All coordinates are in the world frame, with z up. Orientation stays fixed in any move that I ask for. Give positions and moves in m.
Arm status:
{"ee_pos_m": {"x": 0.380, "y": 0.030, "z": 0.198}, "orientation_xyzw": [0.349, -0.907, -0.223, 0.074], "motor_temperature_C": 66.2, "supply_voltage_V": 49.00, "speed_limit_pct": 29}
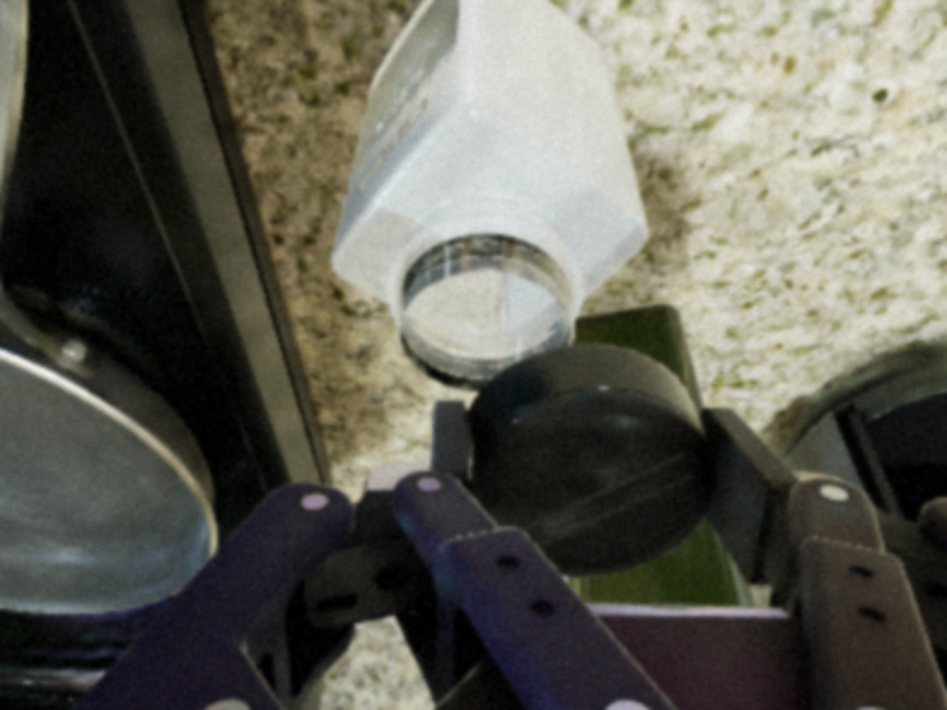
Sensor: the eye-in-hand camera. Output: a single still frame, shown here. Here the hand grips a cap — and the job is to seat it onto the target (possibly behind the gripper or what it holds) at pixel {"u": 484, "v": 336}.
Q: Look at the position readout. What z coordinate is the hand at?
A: 0.198 m

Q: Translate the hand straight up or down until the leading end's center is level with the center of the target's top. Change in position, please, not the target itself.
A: {"x": 0.000, "y": 0.000, "z": -0.035}

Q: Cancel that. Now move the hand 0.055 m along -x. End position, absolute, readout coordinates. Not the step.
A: {"x": 0.325, "y": 0.030, "z": 0.198}
